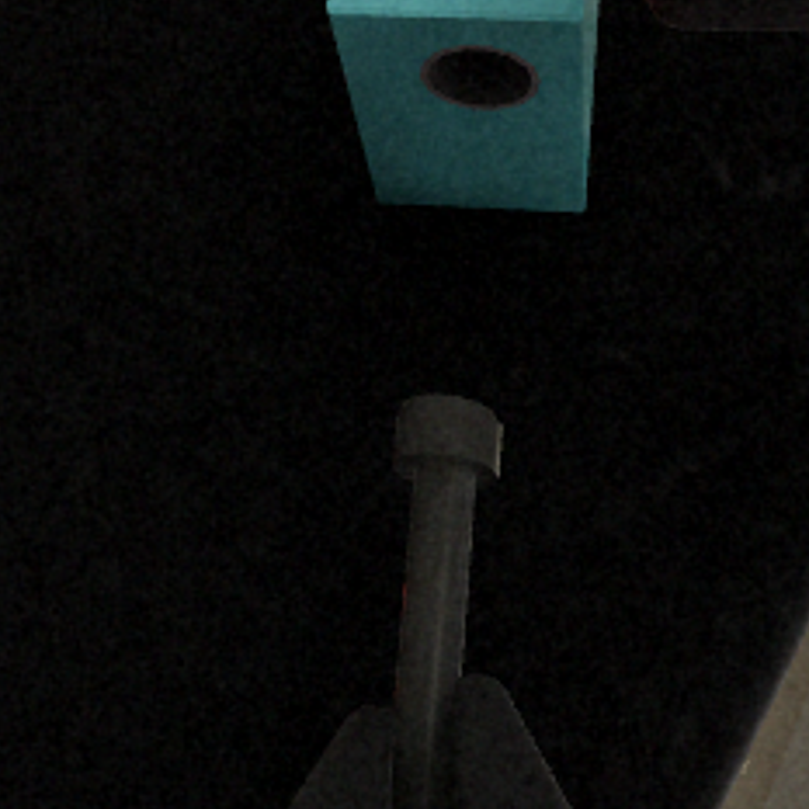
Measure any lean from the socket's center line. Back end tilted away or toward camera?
toward
